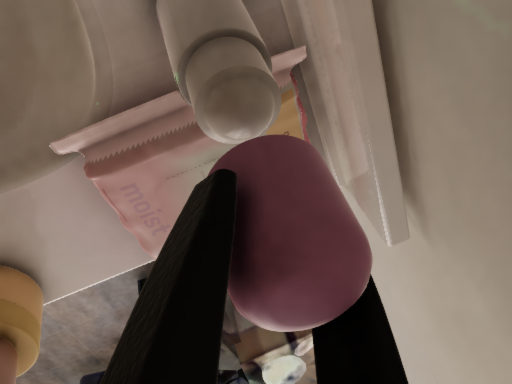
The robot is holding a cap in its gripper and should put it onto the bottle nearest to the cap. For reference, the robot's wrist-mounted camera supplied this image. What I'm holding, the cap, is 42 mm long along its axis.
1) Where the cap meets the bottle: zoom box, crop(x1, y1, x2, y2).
crop(170, 100, 390, 320)
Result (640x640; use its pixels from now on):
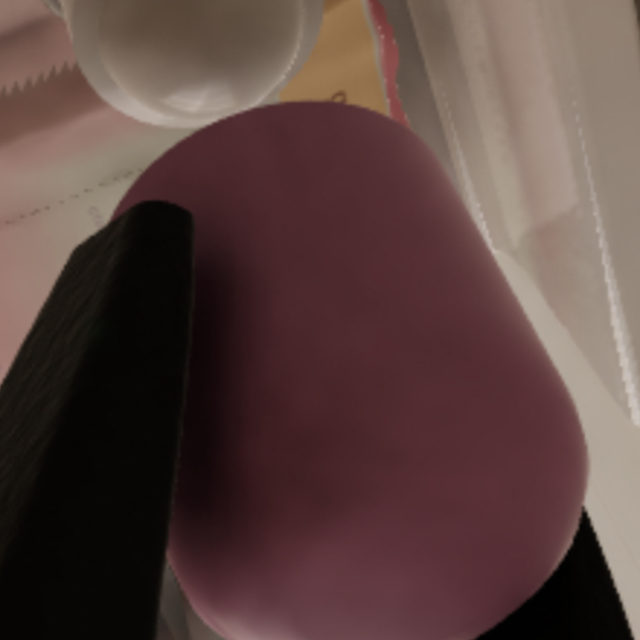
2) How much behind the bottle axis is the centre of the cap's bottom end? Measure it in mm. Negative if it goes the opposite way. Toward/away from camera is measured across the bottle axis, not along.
3.2
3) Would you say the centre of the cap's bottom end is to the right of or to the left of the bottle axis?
left
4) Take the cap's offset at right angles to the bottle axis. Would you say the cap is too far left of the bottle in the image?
Yes
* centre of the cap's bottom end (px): (279, 255)
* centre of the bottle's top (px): (220, 71)
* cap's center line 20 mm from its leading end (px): (334, 393)
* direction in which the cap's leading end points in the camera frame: [-0.24, -0.62, 0.75]
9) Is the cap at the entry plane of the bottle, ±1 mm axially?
no
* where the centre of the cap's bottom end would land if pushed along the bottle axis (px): (216, 98)
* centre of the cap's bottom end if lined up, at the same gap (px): (284, 226)
